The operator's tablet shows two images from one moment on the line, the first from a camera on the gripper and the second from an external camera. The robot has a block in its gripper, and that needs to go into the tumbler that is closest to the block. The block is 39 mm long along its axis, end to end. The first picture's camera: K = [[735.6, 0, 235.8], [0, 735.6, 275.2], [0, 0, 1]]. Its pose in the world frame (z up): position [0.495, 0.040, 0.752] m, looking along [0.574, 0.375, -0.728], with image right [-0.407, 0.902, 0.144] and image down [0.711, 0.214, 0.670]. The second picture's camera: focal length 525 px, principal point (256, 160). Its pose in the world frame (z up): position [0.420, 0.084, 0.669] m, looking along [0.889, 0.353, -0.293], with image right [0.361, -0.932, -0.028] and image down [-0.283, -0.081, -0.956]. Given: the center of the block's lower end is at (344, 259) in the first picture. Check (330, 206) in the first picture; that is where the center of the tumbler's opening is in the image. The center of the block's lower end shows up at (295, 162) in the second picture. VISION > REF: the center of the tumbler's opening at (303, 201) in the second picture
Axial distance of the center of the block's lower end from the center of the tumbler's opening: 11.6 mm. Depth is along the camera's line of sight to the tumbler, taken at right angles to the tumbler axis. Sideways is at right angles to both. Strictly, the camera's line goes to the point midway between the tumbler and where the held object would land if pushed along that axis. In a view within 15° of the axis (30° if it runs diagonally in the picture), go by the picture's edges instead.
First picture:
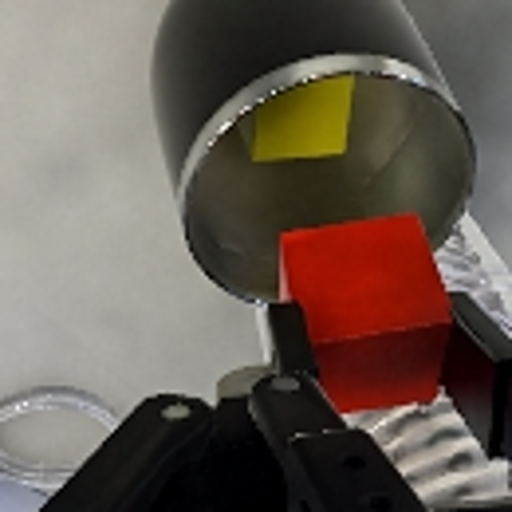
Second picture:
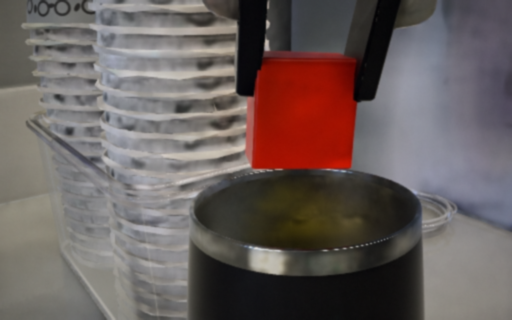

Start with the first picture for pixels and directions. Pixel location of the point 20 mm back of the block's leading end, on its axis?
(357, 320)
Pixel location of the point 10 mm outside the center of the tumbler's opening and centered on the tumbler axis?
(340, 229)
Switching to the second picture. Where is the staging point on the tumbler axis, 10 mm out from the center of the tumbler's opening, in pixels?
(303, 174)
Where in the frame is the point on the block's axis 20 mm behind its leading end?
(298, 106)
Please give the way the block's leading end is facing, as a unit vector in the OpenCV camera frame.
[-0.04, 0.99, 0.17]
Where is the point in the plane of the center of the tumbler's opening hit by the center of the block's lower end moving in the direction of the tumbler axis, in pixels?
(295, 193)
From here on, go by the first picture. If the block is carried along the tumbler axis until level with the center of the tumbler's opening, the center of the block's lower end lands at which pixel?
(333, 231)
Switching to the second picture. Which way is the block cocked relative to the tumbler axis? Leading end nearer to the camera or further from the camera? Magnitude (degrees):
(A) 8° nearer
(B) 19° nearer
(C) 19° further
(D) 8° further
A
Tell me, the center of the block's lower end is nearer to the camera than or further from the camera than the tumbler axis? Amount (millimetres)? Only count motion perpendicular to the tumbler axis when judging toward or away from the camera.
9 mm further
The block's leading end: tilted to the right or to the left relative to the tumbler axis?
Left
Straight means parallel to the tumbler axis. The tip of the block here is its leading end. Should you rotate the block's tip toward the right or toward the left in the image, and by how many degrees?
Toward the right, 3°
